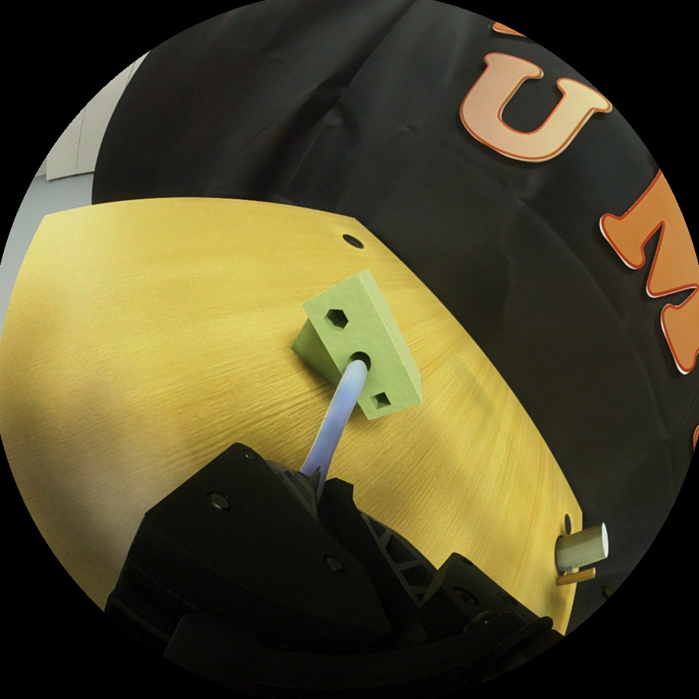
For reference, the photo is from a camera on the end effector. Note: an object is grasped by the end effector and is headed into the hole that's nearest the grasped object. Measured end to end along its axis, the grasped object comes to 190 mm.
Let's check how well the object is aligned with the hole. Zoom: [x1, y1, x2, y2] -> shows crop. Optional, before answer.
[310, 320, 410, 420]
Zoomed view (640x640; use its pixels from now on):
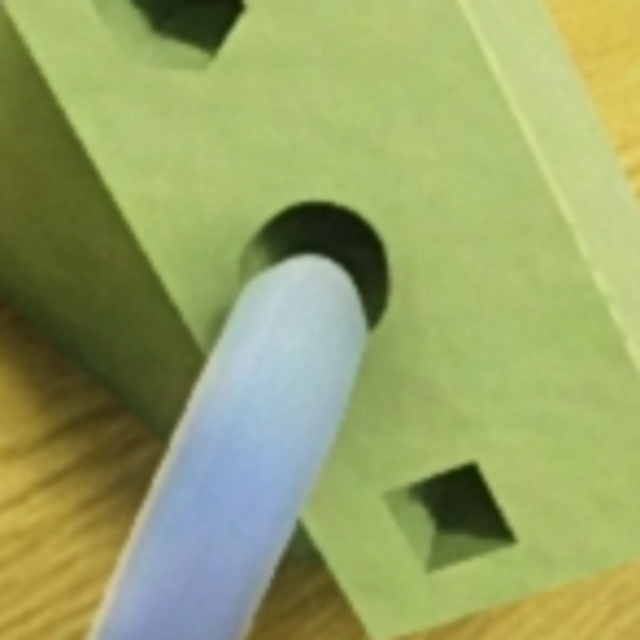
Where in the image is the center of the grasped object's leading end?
[310, 300]
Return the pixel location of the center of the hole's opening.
[316, 274]
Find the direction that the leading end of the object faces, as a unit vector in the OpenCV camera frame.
[0.25, -0.48, 0.84]
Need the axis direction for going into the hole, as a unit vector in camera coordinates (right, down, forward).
[0.21, -0.37, 0.90]
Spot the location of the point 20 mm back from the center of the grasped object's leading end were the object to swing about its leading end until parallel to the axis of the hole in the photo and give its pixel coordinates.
[274, 388]
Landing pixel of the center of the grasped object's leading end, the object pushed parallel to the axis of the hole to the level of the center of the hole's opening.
[313, 294]
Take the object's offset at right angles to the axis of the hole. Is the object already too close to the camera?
No
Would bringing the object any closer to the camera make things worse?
No
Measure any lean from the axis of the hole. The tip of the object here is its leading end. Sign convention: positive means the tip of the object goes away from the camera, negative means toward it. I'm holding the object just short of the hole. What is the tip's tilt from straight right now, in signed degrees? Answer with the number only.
-8
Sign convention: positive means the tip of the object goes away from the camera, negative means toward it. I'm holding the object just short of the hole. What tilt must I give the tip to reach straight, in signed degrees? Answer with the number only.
8
